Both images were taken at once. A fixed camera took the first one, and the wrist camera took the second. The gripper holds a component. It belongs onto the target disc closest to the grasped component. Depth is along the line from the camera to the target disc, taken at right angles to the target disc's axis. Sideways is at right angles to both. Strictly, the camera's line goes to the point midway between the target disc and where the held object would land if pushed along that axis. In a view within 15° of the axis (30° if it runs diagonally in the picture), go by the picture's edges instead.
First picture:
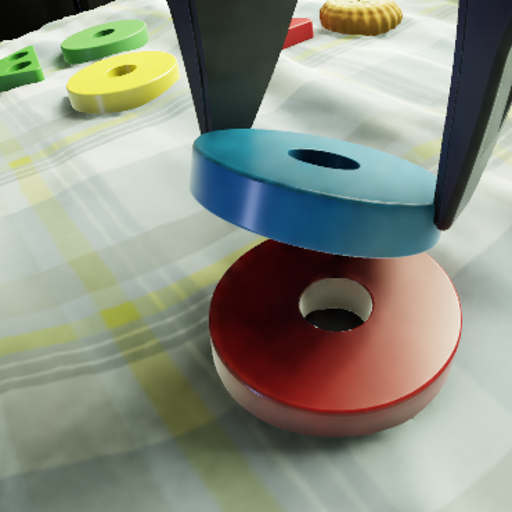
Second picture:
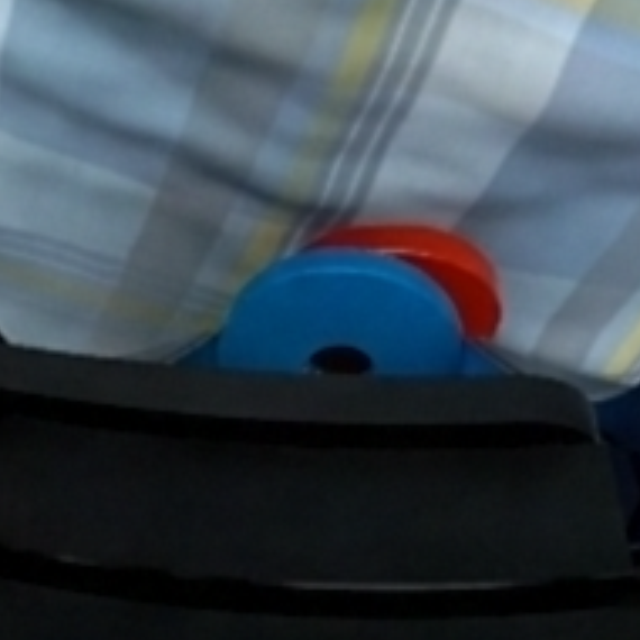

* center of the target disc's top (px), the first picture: (336, 302)
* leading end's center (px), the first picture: (315, 203)
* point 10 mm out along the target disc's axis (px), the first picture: (338, 257)
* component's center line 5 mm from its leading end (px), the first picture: (320, 176)
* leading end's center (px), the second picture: (341, 350)
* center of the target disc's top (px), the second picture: (389, 322)
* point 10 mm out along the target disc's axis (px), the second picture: (389, 362)
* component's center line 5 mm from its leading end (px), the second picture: (340, 365)
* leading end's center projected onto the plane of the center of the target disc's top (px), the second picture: (344, 298)
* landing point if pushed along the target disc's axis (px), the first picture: (316, 259)
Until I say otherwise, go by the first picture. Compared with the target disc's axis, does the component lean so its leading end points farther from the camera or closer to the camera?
closer
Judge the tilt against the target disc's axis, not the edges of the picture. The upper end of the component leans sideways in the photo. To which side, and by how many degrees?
Right, 12.3°
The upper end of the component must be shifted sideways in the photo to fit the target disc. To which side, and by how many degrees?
Left, 12.3°
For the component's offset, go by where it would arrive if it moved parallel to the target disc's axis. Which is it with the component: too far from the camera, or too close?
Too far from the camera, 11 mm.
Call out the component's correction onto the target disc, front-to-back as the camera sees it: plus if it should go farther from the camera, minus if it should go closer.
-11 mm
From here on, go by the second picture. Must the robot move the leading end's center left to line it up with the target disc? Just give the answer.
no
